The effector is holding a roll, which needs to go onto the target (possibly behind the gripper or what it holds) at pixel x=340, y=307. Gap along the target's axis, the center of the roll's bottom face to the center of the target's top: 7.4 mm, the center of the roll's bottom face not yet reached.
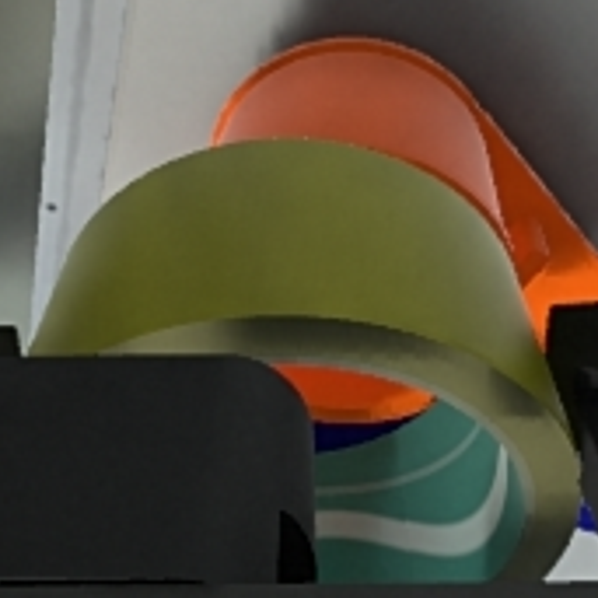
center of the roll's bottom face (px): [289, 337]
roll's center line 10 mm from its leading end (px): [289, 372]
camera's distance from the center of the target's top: 16.3 cm
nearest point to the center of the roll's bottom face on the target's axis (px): [338, 329]
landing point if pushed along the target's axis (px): [293, 315]
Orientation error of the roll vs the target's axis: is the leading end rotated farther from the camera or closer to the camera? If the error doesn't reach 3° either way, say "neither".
neither
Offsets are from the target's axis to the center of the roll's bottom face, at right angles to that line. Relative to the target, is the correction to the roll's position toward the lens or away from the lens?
Toward the lens
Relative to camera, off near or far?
Far
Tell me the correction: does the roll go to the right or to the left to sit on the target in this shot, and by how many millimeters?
To the right, 9.7 millimeters
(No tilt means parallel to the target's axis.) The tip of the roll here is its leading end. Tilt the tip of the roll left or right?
Right
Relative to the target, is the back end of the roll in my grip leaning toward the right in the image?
Yes
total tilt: 6°
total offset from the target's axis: 10.4 mm
